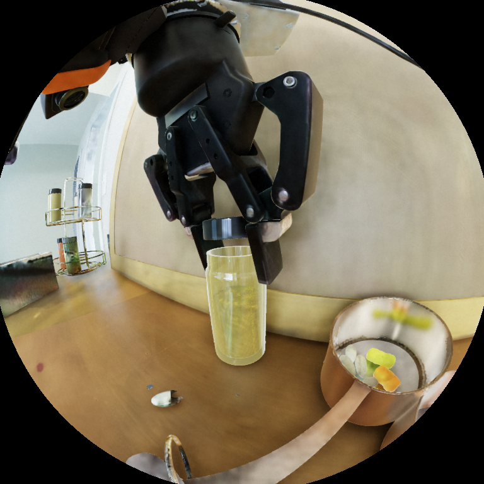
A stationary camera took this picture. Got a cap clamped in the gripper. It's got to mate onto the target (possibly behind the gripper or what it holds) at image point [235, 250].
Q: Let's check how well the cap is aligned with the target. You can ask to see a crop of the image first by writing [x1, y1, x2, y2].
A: [180, 170, 310, 300]
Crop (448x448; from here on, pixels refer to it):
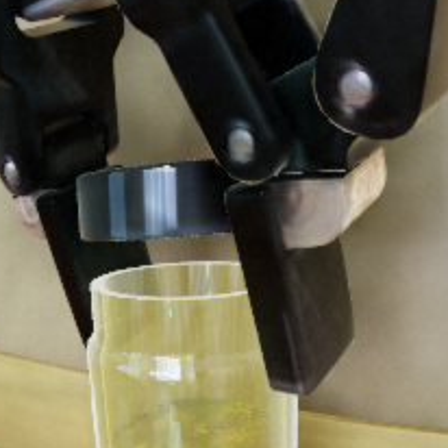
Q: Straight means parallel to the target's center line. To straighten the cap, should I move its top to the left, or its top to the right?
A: Top to the right
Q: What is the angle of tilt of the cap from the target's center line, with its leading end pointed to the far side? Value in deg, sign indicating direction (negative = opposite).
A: -3
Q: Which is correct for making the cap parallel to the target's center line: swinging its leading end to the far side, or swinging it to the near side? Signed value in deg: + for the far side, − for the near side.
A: 3
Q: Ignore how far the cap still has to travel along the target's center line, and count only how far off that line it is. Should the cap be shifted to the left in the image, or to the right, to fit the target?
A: It should be shifted to the left.
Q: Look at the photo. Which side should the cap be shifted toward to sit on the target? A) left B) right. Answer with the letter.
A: A
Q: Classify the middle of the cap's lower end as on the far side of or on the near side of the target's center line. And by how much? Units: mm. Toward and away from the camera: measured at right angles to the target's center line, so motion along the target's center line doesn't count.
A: Hard to tell from this view: probably between 2.0 mm to the near side and 8.0 mm to the far side. A closer look or another angle would help.
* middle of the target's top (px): [189, 277]
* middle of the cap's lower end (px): [194, 229]
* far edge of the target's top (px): [189, 262]
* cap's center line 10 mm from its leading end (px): [190, 178]
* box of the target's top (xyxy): [89, 261, 287, 299]
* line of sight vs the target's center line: 79°
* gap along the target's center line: 9.2 mm
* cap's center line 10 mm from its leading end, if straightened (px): [192, 178]
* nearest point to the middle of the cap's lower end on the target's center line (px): [187, 230]
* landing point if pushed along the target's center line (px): [196, 276]
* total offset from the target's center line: 2.2 mm
